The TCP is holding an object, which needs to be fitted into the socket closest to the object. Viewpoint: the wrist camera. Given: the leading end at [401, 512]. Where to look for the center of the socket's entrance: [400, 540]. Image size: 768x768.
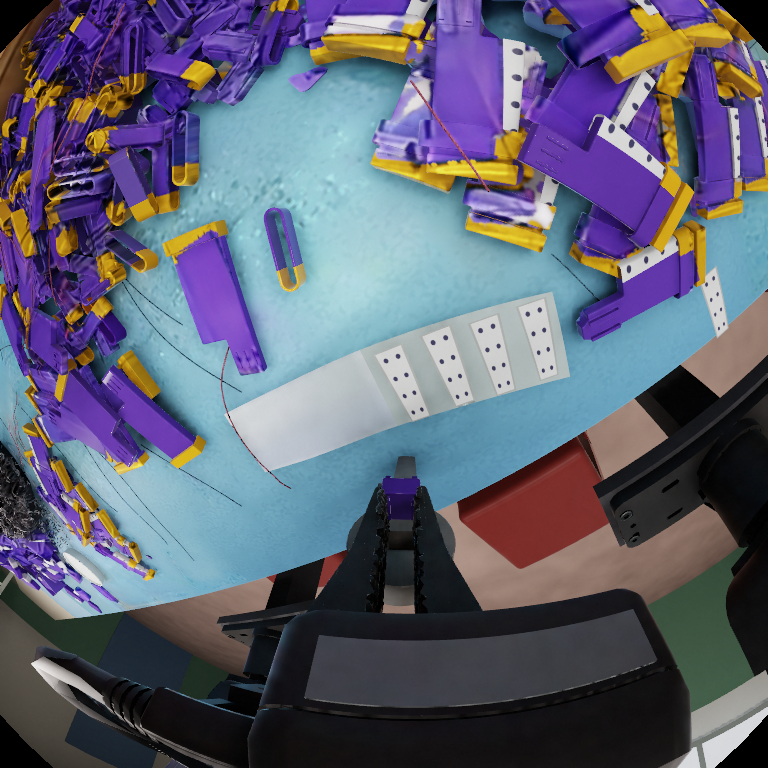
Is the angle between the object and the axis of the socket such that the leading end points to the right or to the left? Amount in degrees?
left, 0.1°
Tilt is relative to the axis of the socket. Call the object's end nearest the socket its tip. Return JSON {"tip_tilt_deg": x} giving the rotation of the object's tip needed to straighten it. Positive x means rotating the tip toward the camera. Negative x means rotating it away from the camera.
{"tip_tilt_deg": 16.0}
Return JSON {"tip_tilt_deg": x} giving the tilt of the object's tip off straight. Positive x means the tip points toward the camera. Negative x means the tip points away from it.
{"tip_tilt_deg": -16.0}
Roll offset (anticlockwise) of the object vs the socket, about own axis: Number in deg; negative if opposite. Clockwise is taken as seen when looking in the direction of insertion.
1.0
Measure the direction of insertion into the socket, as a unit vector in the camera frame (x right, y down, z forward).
[0.05, 0.88, 0.47]
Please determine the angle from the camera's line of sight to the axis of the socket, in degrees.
36.4°
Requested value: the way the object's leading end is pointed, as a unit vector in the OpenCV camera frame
[0.05, 0.72, 0.69]
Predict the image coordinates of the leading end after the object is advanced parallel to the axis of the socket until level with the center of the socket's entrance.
[402, 541]
